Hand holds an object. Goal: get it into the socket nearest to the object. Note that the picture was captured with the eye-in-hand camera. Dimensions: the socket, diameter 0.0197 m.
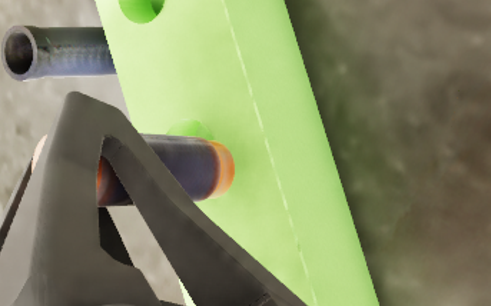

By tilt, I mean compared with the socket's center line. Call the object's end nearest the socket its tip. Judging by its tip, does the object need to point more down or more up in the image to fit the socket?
up
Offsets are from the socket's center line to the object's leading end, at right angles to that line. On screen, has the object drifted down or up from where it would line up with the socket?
Down
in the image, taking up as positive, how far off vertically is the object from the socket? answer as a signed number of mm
-7 mm
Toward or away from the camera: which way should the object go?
Away from the camera
